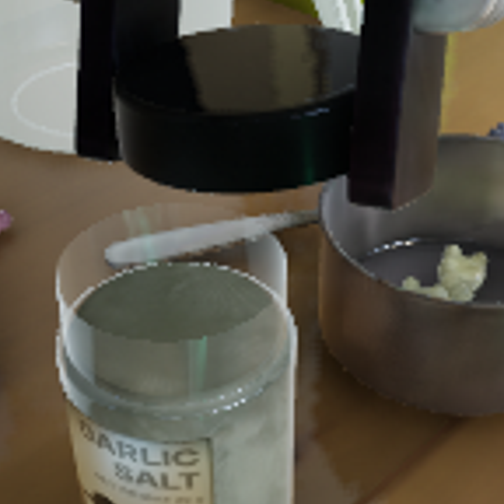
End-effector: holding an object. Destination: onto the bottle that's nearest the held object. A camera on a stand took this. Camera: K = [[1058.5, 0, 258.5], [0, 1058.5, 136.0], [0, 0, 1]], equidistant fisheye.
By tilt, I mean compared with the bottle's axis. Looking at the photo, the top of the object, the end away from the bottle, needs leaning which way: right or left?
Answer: right
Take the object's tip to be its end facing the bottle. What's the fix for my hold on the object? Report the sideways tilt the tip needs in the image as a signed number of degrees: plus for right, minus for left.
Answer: -3°
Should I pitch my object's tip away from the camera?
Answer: Yes.
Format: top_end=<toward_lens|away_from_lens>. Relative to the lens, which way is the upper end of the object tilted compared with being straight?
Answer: top_end=away_from_lens
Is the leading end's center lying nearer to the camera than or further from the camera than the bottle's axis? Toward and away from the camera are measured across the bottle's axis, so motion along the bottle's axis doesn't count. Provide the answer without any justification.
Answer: further
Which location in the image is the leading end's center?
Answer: (256, 134)
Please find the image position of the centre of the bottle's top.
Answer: (175, 323)
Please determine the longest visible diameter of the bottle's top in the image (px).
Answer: 208
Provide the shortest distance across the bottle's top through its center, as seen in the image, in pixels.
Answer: 132
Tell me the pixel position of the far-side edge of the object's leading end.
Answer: (250, 87)
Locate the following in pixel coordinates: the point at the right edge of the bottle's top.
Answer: (280, 319)
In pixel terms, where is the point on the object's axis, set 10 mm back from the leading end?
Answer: (251, 77)
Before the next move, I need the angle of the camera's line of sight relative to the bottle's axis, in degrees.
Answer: 51
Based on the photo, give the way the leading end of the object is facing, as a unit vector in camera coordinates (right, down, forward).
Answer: [0.08, 0.92, 0.39]
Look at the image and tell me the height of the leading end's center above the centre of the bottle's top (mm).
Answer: 36.0
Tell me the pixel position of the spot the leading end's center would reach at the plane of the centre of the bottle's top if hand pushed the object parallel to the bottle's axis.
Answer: (258, 305)
